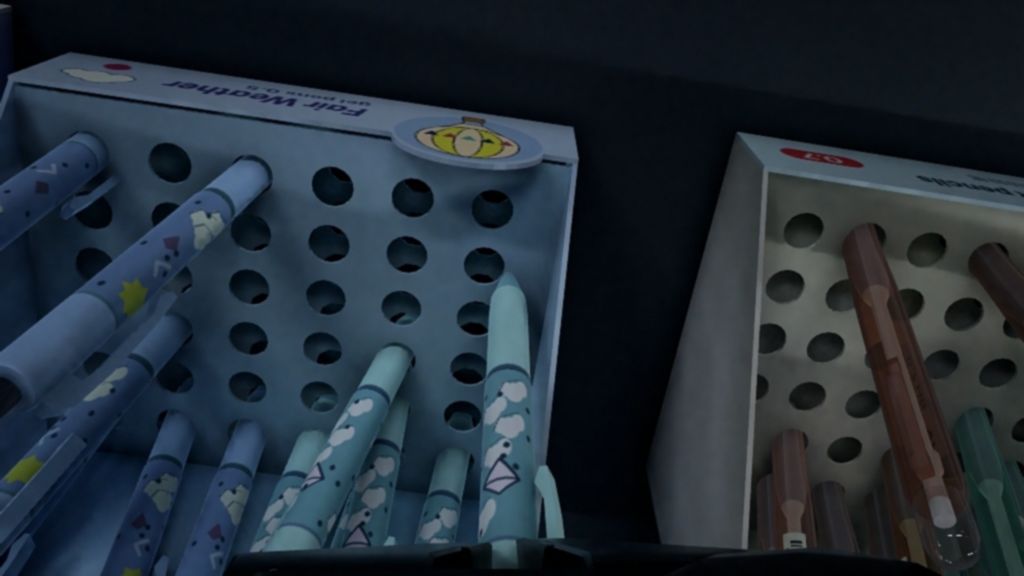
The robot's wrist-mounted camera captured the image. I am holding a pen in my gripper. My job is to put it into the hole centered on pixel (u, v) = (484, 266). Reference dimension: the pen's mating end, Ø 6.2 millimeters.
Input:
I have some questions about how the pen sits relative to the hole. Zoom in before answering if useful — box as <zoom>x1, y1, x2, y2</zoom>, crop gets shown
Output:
<zoom>420, 220, 580, 380</zoom>
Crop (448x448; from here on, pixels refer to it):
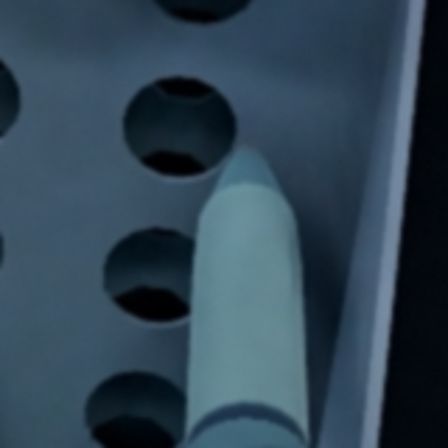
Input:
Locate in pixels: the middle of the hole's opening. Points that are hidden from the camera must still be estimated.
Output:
(179, 129)
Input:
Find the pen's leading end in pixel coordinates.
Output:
(247, 153)
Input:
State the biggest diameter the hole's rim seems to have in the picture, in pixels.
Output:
115 px
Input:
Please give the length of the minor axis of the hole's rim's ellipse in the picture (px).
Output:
105 px
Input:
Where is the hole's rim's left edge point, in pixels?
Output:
(121, 126)
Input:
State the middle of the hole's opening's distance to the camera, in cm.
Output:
24.8 cm
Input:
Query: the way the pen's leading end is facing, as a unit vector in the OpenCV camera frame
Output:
[0.00, -0.51, 0.86]
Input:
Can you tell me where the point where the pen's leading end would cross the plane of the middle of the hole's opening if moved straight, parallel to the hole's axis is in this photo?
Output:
(247, 146)
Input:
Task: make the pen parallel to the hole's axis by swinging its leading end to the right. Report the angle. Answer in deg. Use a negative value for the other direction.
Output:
1
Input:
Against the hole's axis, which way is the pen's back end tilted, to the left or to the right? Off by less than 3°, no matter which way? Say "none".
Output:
none
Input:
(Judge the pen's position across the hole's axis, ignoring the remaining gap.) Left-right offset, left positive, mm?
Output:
-7.0 mm
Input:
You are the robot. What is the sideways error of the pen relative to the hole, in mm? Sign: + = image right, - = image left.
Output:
+7.0 mm
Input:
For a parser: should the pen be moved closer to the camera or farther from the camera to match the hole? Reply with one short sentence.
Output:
It should be moved closer to the camera.
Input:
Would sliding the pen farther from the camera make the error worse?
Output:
Yes
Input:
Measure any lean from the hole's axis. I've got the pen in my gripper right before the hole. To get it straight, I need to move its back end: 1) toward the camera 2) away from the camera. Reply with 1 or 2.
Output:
1
